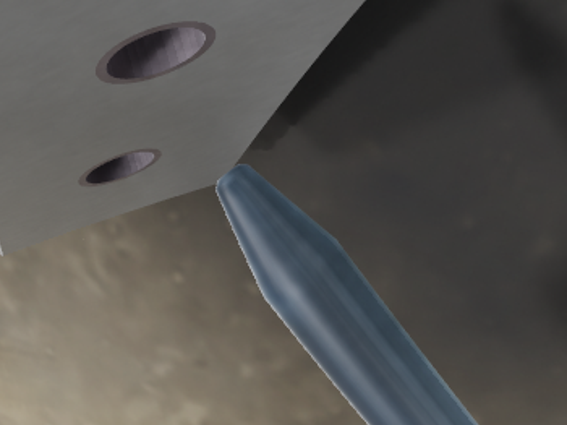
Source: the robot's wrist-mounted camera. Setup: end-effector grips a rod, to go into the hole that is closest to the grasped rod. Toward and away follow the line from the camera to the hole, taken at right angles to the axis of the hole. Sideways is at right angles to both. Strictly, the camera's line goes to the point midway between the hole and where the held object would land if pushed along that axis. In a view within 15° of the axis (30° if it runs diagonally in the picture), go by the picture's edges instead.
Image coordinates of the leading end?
[228, 172]
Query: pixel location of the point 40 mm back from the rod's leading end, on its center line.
[376, 365]
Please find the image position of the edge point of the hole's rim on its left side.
[107, 72]
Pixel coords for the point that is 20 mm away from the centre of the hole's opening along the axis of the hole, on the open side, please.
[191, 170]
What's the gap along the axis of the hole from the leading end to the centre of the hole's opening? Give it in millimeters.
21.4 mm
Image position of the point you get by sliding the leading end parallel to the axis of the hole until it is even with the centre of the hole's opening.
[190, 51]
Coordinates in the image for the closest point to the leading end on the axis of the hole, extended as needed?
[193, 178]
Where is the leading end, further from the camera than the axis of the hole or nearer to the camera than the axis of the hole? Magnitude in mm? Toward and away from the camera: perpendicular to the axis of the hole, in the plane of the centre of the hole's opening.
Further, 4.0 mm
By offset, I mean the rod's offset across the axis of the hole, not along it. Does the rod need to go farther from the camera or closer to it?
Closer to the camera, by 4.0 mm.
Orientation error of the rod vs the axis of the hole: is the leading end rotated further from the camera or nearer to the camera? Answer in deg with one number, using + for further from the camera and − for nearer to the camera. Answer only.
-11
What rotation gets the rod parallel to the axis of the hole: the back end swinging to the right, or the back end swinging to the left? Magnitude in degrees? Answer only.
Left, 18°
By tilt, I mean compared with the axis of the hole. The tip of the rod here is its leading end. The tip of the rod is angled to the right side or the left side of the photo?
It is angled to the left side.
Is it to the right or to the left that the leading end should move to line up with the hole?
Left
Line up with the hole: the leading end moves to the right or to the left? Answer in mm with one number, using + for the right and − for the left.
-5.4
